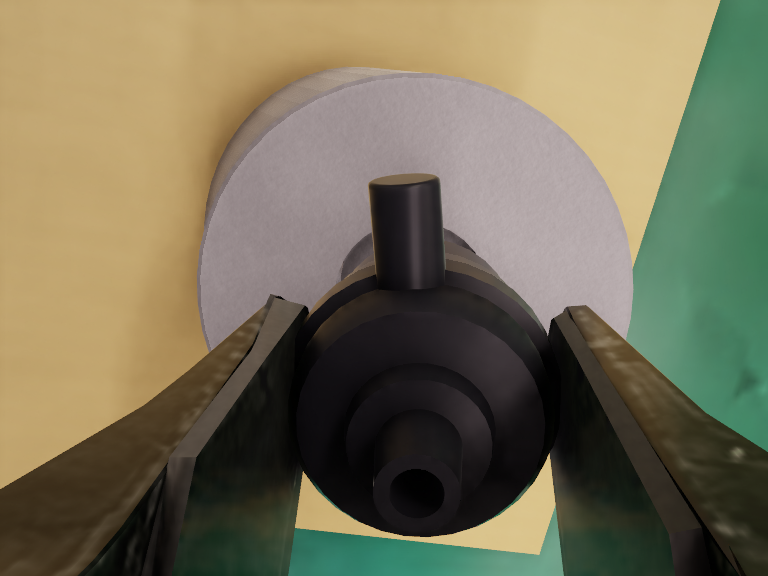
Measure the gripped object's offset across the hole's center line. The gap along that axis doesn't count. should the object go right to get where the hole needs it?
no

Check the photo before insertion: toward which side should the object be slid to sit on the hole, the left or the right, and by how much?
The left, 3 mm

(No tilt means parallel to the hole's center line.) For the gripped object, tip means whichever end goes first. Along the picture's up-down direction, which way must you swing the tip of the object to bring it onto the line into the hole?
Downward

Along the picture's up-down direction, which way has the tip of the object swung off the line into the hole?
Upward

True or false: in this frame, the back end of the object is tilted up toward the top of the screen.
False

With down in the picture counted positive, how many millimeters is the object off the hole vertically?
-4 mm
